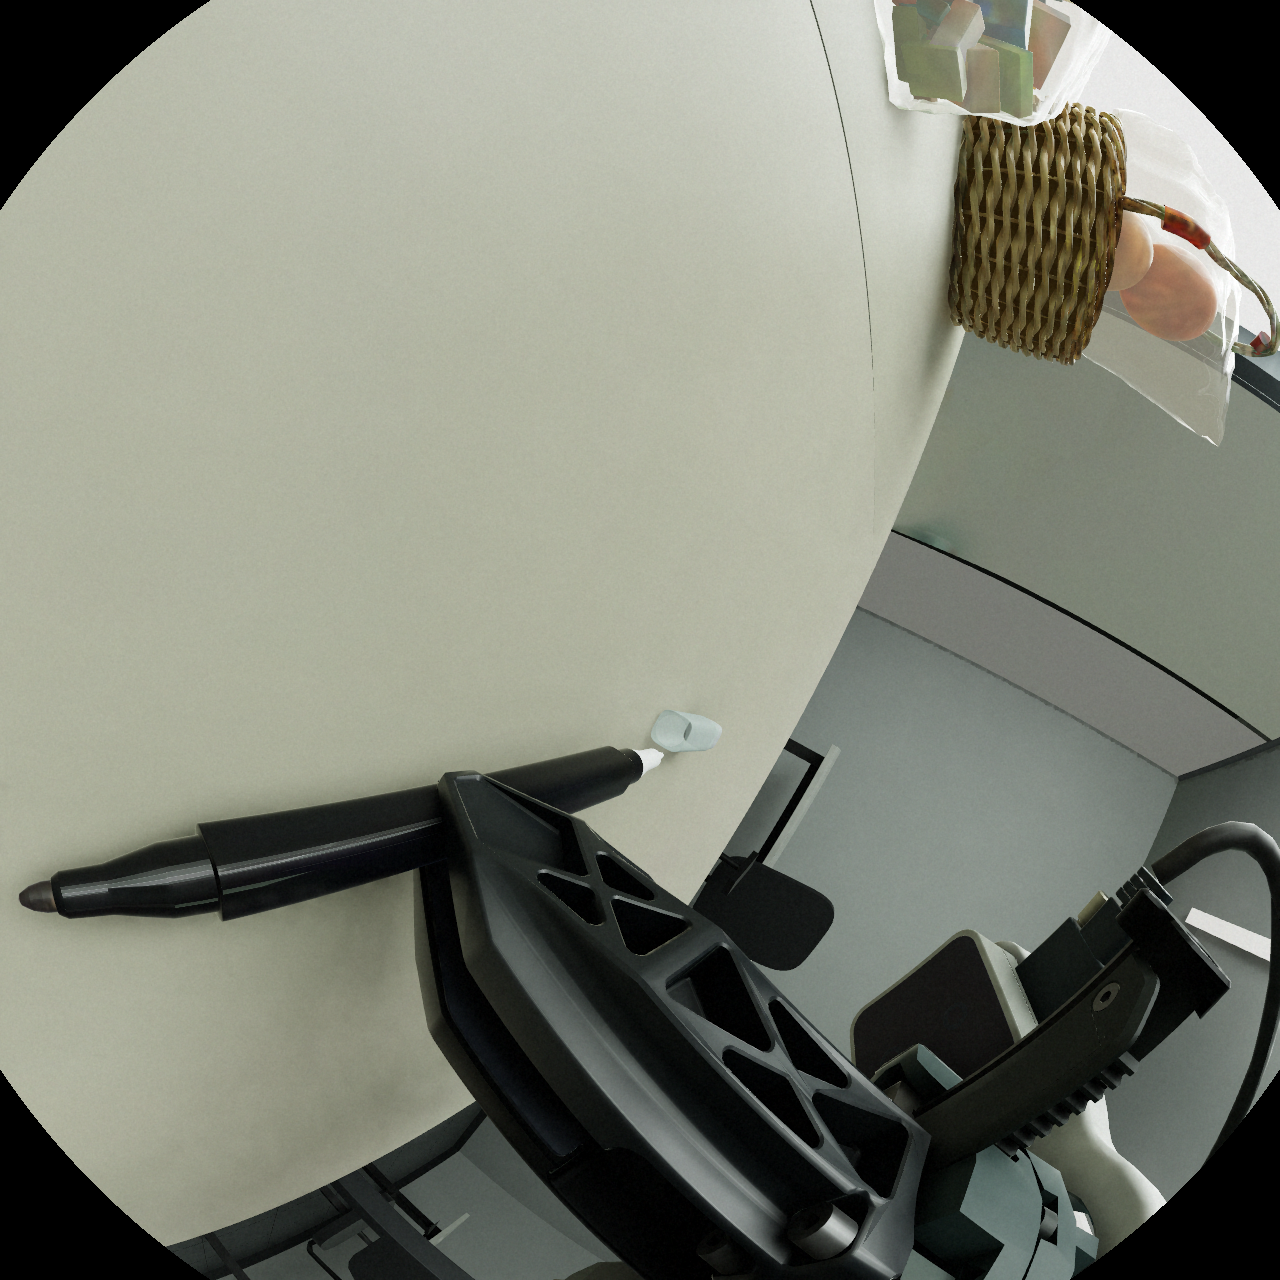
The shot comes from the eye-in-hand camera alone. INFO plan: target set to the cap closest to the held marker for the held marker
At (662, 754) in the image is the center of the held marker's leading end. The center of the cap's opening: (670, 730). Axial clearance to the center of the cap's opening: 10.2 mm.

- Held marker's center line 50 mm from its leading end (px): (532, 795)
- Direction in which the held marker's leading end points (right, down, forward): [0.49, 0.04, 0.87]
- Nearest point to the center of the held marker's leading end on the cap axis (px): (656, 729)
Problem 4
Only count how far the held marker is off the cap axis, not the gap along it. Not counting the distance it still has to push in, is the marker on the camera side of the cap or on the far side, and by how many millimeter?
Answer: On the camera side, 2 mm.
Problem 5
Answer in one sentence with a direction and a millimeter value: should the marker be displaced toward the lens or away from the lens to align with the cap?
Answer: It should be displaced 2 mm away from the lens.
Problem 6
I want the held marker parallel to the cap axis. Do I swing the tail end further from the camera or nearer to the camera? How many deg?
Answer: Nearer, 5°
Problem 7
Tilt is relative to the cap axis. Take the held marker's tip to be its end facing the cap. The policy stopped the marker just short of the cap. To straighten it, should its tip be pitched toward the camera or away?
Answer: Its tip should be pitched away from the camera.
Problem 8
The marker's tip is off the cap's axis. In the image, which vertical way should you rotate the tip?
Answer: Down
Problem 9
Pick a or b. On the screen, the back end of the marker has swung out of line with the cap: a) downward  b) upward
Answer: a
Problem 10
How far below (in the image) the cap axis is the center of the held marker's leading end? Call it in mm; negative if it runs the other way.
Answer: +6
